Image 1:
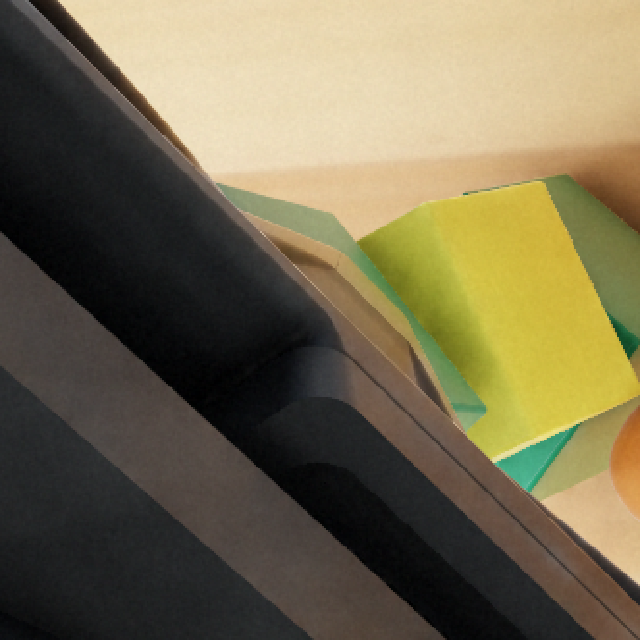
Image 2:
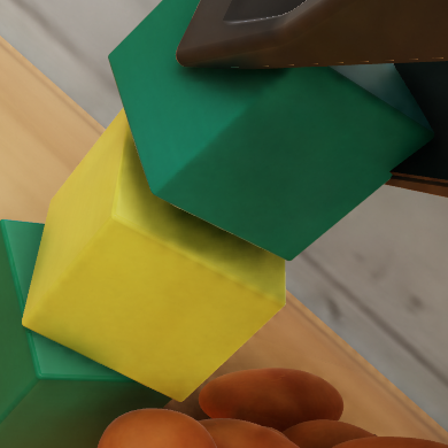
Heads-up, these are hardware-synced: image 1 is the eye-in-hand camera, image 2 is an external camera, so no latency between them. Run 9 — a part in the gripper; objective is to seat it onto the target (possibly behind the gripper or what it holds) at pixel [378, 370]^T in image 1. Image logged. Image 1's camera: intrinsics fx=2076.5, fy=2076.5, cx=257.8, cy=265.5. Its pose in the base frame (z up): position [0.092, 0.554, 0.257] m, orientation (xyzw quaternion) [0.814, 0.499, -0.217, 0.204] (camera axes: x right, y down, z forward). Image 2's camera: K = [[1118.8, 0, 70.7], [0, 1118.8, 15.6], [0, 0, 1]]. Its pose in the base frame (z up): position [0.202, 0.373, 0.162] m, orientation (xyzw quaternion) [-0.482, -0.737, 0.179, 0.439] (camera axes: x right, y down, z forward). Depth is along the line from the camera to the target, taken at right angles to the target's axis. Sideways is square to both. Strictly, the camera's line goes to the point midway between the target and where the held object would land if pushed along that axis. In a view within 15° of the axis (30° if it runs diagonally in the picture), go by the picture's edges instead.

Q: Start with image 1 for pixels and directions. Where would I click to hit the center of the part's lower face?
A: (320, 394)

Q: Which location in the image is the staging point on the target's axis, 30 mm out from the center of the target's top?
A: (225, 418)

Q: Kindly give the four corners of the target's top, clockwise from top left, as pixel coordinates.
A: (231, 309), (426, 199), (538, 438), (332, 534)

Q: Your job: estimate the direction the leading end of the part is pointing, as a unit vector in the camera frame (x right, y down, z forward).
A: [0.48, 0.10, 0.87]

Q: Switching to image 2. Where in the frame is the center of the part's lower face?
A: (195, 157)

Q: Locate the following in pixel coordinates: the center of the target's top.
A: (206, 193)

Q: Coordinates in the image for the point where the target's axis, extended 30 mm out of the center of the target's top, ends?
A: (324, 62)

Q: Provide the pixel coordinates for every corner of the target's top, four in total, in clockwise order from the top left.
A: (132, 91), (286, 174), (288, 306), (111, 215)

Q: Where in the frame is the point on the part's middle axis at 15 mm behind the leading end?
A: (265, 92)

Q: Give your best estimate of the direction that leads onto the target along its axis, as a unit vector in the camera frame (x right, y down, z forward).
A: [-0.47, 0.69, 0.55]

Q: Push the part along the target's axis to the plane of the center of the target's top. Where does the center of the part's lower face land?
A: (178, 177)

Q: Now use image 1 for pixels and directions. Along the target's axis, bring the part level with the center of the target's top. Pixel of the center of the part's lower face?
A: (343, 387)

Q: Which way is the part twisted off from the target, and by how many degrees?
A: Counterclockwise, 18°

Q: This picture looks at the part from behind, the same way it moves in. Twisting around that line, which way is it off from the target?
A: Counterclockwise.

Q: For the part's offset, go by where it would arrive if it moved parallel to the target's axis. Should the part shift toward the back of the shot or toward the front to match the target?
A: Toward the front

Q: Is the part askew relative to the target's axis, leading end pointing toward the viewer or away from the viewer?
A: Away

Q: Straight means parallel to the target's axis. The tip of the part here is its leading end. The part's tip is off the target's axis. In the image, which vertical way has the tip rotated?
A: Down

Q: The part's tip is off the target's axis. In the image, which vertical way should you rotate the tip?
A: Up

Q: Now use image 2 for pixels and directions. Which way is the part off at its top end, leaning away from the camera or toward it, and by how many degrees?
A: Away from the camera, 12°

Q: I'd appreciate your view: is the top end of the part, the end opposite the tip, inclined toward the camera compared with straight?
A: No
